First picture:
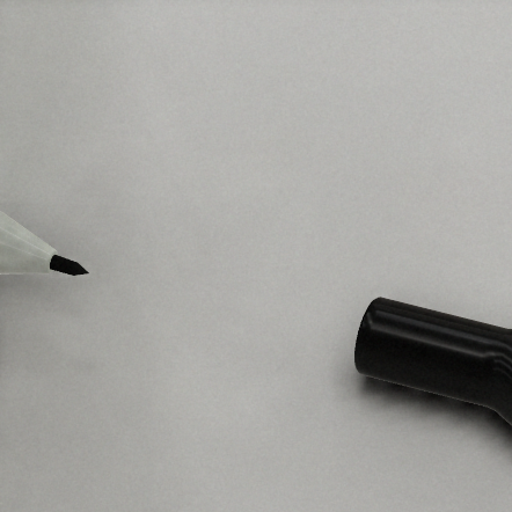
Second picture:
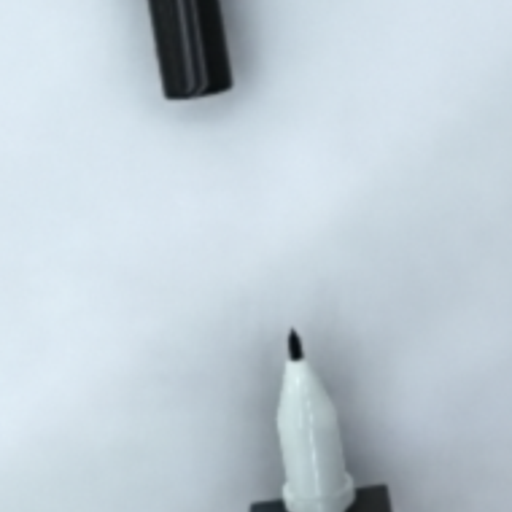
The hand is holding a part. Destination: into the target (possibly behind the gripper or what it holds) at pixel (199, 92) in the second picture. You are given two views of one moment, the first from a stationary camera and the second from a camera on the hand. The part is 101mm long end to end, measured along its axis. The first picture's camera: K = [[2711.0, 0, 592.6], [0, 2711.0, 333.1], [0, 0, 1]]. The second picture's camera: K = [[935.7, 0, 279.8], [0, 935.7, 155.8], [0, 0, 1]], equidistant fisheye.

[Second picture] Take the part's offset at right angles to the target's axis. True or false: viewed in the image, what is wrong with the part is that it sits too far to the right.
True

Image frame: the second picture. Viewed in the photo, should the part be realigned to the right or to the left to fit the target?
Left

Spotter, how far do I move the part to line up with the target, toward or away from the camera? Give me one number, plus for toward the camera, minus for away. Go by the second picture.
-7 mm

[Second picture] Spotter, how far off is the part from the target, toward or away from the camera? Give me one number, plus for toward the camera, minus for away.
+7 mm

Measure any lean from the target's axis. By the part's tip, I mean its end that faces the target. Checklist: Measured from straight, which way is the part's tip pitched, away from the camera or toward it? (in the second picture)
The tip is pitched 4.6° away from the camera.

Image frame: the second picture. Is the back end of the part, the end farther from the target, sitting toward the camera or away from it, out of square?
Toward the camera

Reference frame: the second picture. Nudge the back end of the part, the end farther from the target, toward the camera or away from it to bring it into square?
Away from it
